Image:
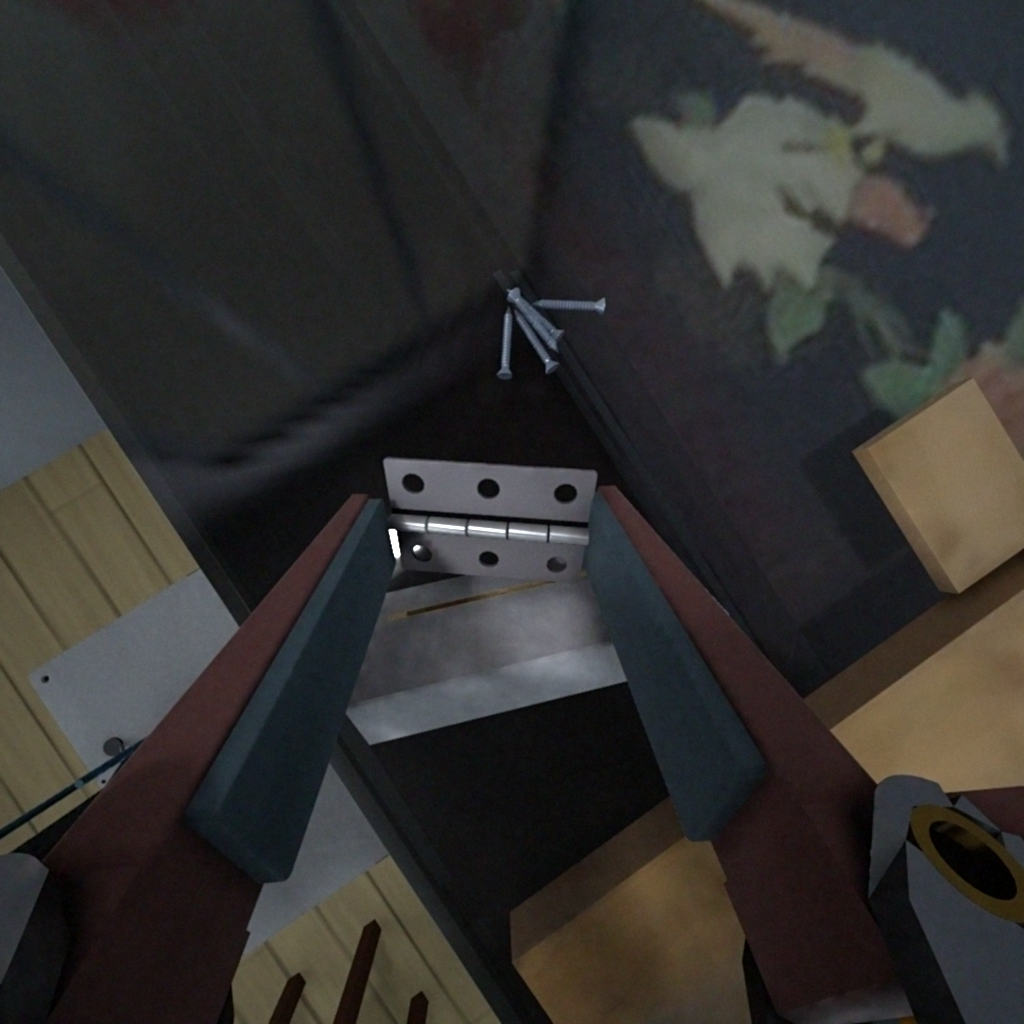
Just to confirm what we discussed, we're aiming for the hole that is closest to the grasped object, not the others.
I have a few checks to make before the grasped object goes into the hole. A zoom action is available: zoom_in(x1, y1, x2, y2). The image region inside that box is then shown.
zoom_in(380, 410, 710, 740)
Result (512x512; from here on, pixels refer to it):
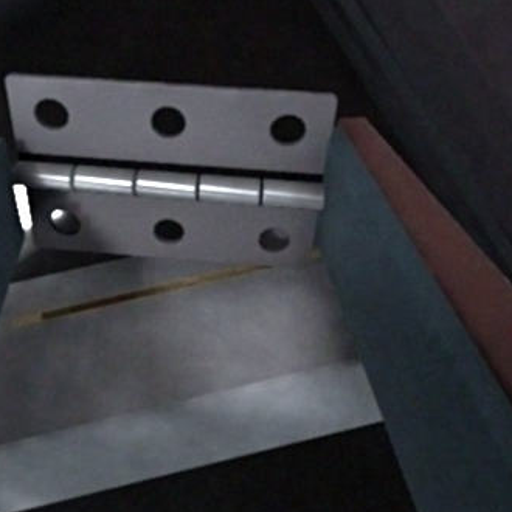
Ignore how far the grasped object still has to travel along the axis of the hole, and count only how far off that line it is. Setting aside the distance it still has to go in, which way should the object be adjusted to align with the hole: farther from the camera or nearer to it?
Nearer
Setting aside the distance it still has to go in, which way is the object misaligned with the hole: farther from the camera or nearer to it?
Farther
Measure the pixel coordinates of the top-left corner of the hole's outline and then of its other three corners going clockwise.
(41, 312), (305, 251), (309, 258), (40, 321)
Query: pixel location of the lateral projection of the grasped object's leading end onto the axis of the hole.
(168, 259)
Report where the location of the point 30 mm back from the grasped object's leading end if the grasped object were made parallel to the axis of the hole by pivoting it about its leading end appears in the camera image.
(130, 106)
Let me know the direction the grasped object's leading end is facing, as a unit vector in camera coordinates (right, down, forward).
[-0.03, 0.86, 0.52]
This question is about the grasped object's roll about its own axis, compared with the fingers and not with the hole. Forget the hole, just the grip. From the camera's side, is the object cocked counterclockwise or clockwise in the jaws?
clockwise
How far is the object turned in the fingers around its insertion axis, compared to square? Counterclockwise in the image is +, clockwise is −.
-9°
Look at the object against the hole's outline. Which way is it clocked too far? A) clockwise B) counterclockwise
A
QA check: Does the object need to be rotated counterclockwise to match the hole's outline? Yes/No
Yes
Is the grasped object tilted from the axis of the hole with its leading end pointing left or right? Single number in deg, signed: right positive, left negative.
-11
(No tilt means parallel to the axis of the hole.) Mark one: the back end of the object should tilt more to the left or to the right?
left
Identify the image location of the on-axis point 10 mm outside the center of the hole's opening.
(164, 244)
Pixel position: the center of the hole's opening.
(175, 285)
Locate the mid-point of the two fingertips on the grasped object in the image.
(167, 176)
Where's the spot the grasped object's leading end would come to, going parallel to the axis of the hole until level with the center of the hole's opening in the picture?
(176, 282)
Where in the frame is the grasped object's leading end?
(169, 256)
